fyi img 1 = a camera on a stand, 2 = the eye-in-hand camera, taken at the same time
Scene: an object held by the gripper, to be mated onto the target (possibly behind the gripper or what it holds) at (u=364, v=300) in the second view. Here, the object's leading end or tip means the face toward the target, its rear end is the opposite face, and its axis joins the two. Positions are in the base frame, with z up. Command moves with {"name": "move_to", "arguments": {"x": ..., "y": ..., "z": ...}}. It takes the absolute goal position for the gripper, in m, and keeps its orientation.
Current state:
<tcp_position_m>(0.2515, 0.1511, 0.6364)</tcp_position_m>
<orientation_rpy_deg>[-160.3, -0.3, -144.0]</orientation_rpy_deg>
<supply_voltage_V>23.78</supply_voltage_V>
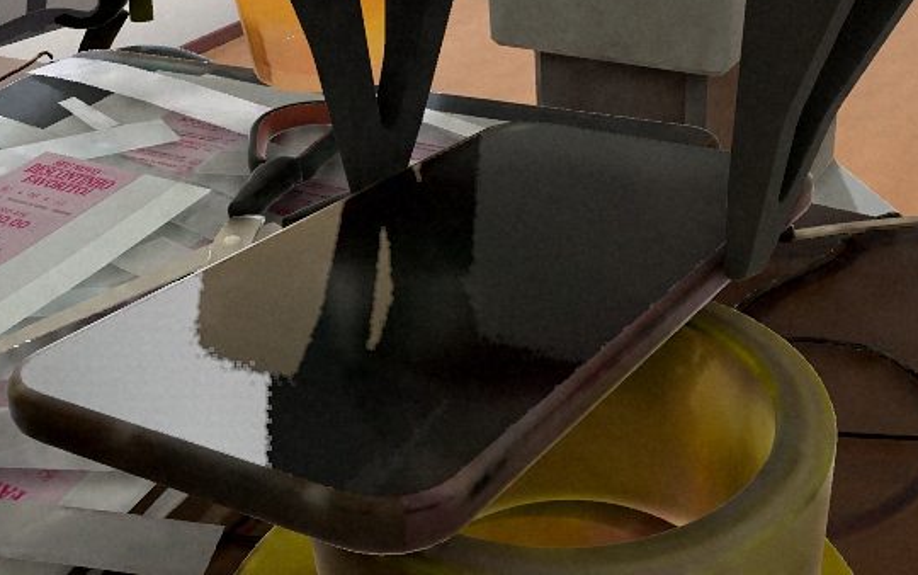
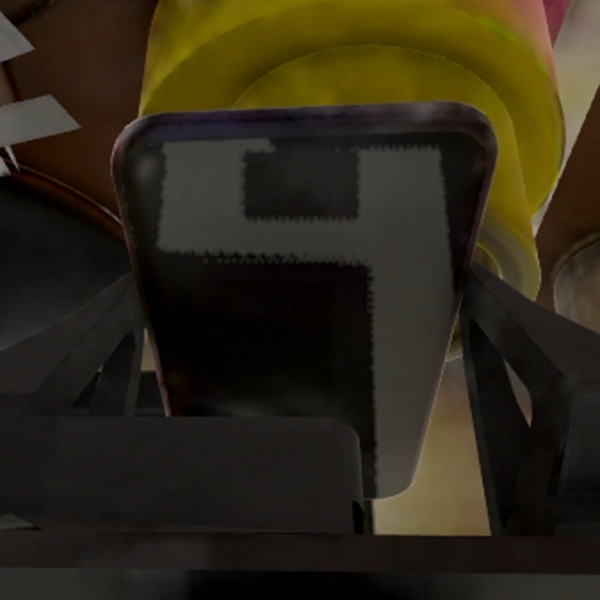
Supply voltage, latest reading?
23.78 V
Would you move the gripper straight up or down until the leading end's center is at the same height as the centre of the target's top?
{"name": "move_to", "arguments": {"x": 0.2515, "y": 0.1511, "z": 0.6202}}
